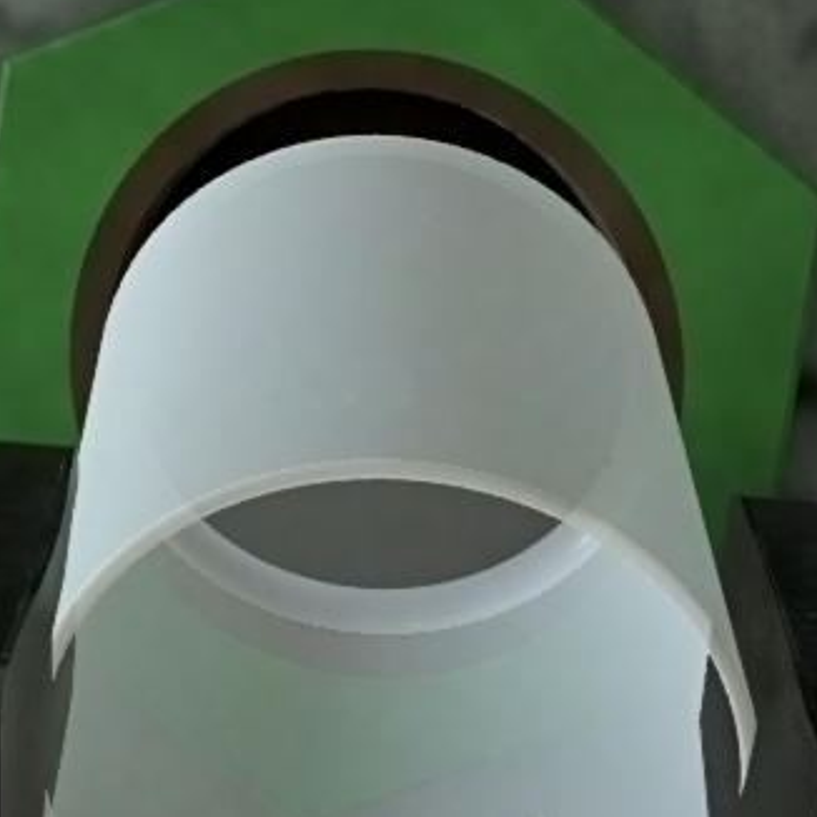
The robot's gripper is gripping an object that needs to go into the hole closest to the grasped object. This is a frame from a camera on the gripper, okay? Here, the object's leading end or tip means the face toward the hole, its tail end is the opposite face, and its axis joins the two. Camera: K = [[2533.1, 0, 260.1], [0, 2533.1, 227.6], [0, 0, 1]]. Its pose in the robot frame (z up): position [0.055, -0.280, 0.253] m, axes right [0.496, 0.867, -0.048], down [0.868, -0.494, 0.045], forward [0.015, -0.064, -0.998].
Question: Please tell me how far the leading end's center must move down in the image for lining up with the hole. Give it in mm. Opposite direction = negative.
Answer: 0.0
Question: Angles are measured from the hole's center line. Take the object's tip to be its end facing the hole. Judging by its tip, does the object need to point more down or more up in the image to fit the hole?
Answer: down
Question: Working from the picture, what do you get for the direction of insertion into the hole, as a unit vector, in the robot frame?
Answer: [0.00, 0.00, -1.00]
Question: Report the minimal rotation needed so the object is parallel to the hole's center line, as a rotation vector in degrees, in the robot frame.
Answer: [-12, -22, 0]
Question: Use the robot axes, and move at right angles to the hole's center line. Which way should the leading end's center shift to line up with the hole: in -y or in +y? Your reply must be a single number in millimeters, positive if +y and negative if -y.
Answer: -0.3
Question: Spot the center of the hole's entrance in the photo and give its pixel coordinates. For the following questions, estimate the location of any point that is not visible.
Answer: [374, 365]
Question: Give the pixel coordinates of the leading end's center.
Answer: [379, 381]
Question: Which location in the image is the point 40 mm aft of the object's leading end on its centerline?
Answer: [380, 695]
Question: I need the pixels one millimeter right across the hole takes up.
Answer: 11.8
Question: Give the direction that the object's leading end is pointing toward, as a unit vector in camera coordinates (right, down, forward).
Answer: [0.04, -0.46, 0.89]
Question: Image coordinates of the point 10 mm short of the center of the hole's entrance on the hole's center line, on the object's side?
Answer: [374, 377]
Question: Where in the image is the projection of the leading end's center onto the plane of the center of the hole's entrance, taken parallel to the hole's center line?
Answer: [379, 365]
